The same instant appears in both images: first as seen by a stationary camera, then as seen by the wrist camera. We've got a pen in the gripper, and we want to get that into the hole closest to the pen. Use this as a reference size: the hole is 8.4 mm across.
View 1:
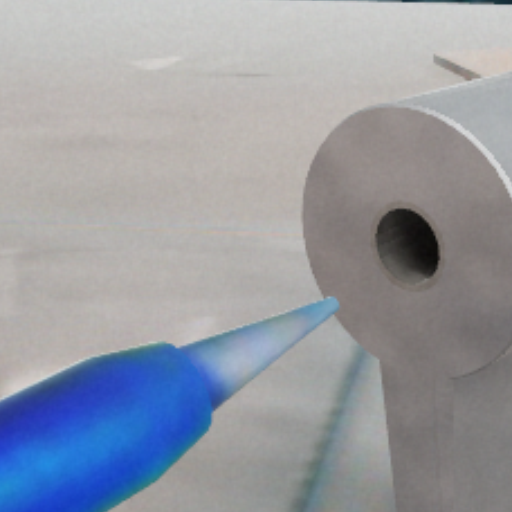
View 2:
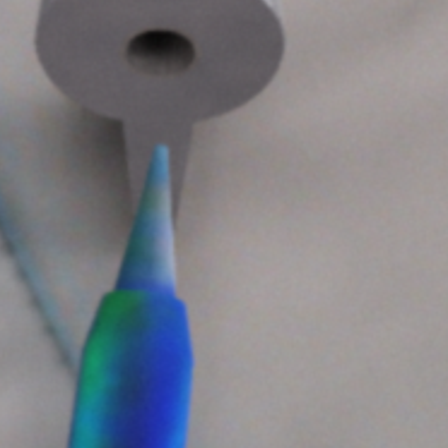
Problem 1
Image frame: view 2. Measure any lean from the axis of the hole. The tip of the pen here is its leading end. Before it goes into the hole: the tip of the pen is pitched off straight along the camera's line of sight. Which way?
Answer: Toward the lens
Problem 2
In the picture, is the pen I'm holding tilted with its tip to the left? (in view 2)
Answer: No
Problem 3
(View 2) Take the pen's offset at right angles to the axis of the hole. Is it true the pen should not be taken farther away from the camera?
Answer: Yes
